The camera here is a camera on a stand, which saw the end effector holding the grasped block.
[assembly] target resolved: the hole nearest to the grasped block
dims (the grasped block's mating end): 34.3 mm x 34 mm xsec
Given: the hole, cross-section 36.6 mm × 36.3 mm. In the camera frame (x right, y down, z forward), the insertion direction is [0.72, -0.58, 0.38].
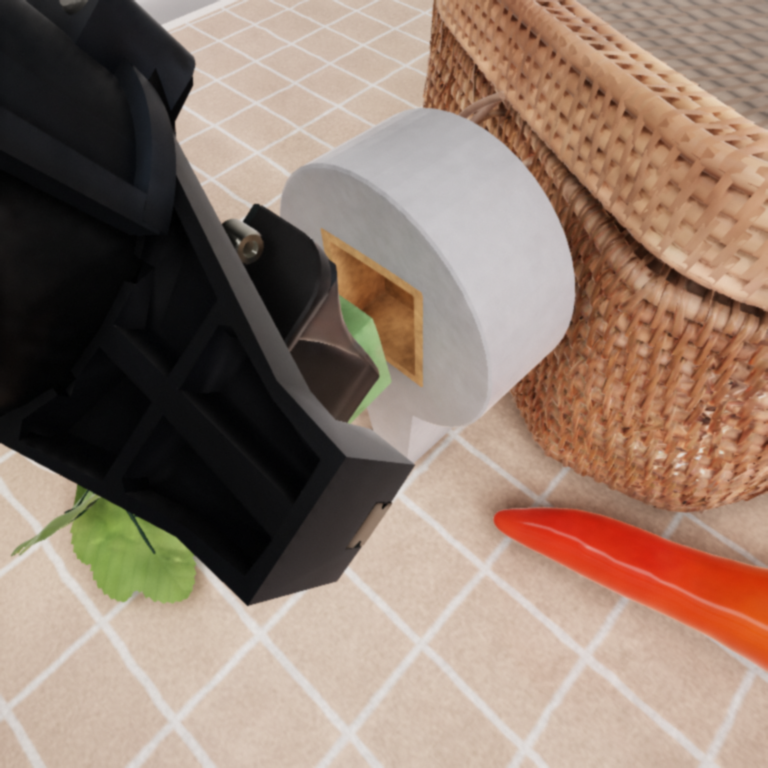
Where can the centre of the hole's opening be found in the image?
(373, 310)

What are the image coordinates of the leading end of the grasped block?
(346, 324)

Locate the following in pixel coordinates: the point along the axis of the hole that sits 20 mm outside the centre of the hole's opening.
(325, 346)

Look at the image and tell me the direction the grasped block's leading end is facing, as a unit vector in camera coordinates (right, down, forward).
[0.68, -0.69, 0.25]

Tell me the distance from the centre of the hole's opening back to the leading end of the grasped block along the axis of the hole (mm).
10.9 mm

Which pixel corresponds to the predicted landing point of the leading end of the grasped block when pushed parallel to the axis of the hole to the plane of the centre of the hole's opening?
(372, 305)

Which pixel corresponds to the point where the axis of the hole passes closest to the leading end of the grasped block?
(348, 329)

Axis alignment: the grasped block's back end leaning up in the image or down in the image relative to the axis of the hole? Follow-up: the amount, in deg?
Down, 6.9°

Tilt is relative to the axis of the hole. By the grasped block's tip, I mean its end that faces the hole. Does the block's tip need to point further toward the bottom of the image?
Yes

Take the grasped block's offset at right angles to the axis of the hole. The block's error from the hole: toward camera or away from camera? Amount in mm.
Toward camera, 1.4 mm.

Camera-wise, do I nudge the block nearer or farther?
farther

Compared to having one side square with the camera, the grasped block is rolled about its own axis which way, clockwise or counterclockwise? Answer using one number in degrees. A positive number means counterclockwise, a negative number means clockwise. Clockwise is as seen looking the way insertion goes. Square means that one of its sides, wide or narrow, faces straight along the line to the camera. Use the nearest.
35.6

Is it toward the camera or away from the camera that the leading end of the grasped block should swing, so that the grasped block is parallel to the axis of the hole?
Away

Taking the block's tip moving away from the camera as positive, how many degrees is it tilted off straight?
-6.8°
